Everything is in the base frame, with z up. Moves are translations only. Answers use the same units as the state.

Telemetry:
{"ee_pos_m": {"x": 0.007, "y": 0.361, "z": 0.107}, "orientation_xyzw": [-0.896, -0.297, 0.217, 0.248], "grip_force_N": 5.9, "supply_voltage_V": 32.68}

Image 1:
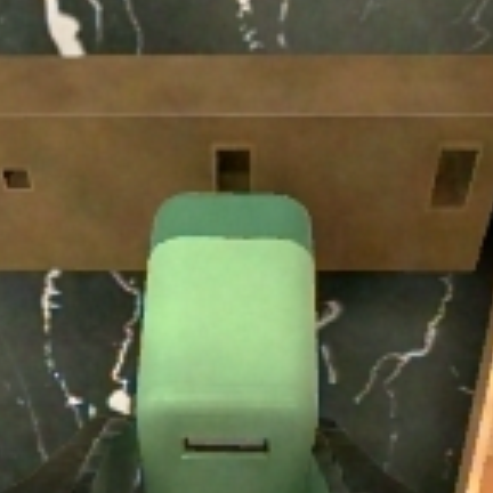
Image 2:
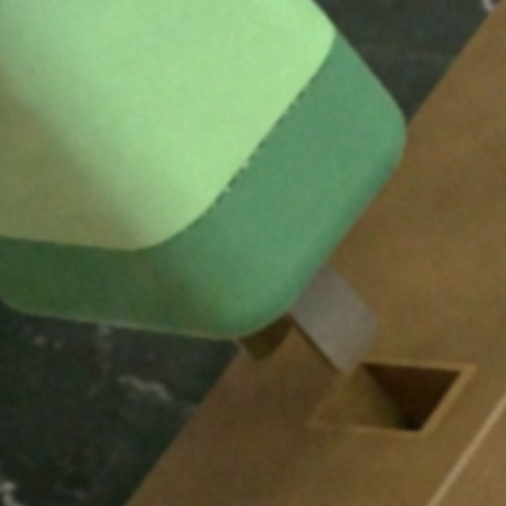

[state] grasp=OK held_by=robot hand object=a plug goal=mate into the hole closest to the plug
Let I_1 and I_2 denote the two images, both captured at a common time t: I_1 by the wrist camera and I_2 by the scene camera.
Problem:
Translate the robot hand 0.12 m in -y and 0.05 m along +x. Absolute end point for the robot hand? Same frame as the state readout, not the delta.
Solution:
{"x": 0.057, "y": 0.241, "z": 0.107}
